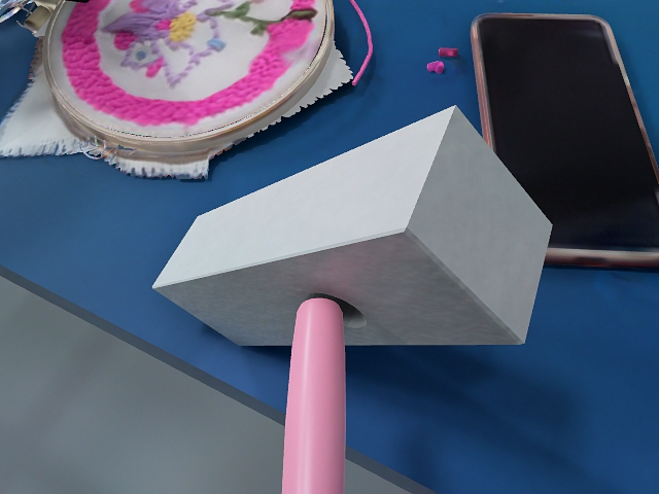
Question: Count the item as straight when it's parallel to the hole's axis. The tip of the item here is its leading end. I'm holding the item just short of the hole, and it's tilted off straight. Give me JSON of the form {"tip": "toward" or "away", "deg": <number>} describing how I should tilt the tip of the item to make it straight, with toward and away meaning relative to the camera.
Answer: {"tip": "toward", "deg": 11}
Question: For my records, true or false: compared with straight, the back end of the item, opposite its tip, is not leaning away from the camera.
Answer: True
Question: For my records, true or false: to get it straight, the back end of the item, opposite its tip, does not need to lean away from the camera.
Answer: False
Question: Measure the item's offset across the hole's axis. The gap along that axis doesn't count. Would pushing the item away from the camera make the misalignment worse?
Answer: No
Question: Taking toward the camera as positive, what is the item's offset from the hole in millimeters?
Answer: 7.0 mm
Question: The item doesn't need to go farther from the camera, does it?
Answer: Yes, it does.
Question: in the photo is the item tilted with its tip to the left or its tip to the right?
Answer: left
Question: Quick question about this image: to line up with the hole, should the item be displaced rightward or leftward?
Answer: It should be displaced rightward.
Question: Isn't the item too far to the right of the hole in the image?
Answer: No
